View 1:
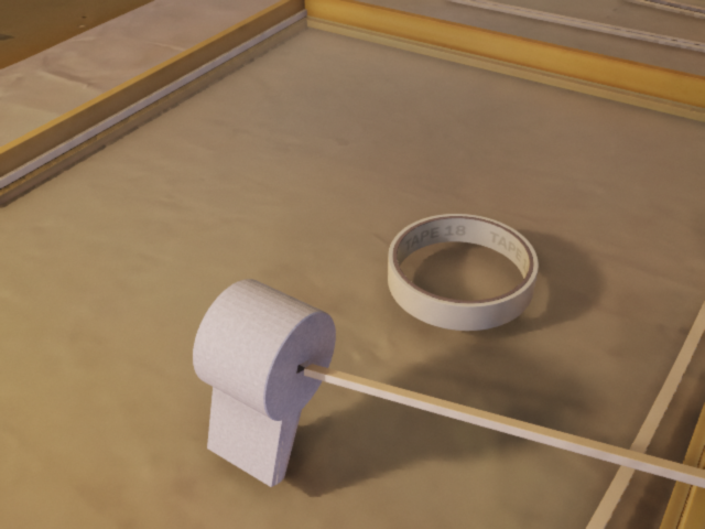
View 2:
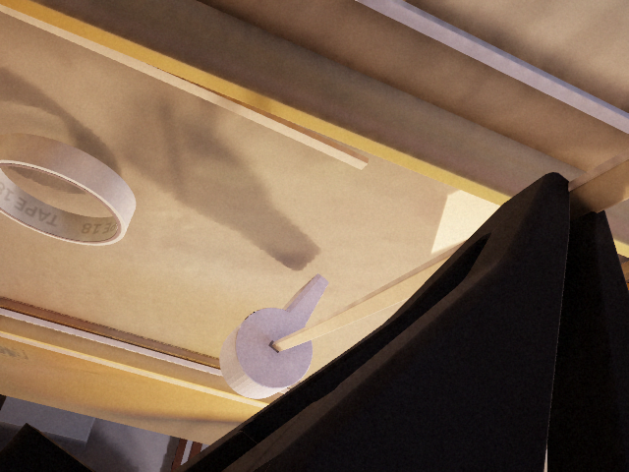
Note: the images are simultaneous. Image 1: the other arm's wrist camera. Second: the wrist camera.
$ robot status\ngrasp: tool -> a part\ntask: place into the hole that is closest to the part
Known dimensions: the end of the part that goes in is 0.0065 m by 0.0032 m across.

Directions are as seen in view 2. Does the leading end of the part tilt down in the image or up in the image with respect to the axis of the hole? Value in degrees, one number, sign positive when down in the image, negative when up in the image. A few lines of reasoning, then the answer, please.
Leading end at [277, 346]
50 mm back along its center line: [297, 336]
If it were straight, that would be at [310, 322]
The difference has a component of 14.4 px down in the image
At about 1.98 px/mm, that's 14.4 / 1.98 = 7.3 mm
Its rear end leans asin(7.3 / 50) = 8° that way, so its leading end points up in the image
So: -8

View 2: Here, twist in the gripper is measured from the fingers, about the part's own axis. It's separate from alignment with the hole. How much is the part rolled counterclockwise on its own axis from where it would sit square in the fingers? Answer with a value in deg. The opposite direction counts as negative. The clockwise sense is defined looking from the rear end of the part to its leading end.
0

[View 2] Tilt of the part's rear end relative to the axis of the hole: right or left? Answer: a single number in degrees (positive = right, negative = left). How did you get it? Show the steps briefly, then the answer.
Leading end at [277, 346]
50 mm back along its center line: [297, 336]
If it were straight, that would be at [310, 322]
The difference has a component of 11.7 px left
At about 1.9 px/mm, that's 11.7 / 1.9 = 6.2 mm
Its rear end leans asin(6.2 / 50) = 7° that way, so its leading end points right
So: -7
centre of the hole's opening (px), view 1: [302, 366]
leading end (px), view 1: [308, 369]
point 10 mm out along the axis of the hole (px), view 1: [322, 377]
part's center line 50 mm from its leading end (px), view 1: [422, 400]
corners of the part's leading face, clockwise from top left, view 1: [304, 368], [312, 363], [312, 370], [303, 376]
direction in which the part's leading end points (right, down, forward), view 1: [-0.86, -0.16, 0.48]
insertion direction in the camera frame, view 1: [-0.83, -0.34, 0.44]
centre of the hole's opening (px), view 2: [275, 346]
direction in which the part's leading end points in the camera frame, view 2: [-0.26, 0.28, 0.92]
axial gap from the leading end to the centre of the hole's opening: 3.1 mm
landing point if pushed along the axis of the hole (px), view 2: [275, 347]
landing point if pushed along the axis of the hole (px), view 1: [301, 366]

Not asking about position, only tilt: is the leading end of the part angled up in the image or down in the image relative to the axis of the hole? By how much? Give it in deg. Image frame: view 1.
down, 10 deg
